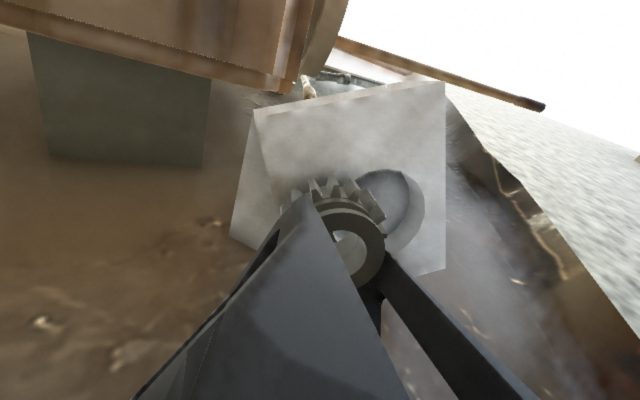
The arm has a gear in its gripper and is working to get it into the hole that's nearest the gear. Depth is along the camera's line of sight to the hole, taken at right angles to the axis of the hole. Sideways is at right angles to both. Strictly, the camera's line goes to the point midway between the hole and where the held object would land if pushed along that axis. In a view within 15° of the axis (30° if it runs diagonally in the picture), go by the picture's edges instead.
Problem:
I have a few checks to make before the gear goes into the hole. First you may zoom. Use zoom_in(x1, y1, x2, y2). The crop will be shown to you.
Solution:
zoom_in(120, 0, 510, 390)
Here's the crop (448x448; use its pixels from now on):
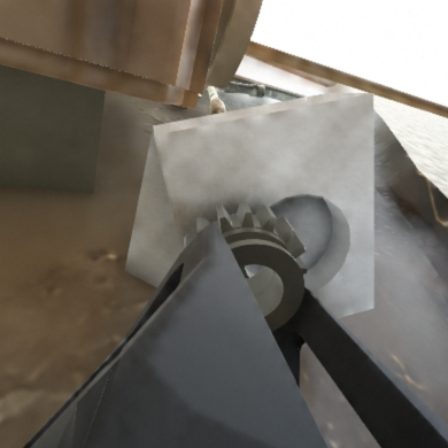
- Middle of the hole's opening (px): (298, 249)
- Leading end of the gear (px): (239, 256)
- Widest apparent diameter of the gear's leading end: 118 px
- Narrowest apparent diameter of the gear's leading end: 103 px
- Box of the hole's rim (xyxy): [243, 194, 350, 297]
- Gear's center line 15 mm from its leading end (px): (247, 280)
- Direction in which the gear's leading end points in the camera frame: [-0.12, -0.39, 0.91]
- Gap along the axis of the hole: 2.3 mm
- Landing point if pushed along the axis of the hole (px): (238, 253)

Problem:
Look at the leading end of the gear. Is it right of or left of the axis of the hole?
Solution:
Left

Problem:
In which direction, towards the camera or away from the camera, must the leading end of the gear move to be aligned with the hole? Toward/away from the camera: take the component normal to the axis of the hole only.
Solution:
Away

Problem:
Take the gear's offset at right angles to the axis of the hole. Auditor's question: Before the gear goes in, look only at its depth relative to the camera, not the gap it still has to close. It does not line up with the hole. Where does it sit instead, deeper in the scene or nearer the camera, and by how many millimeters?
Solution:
Nearer the camera, 12.6 mm
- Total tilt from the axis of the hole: 5 degrees
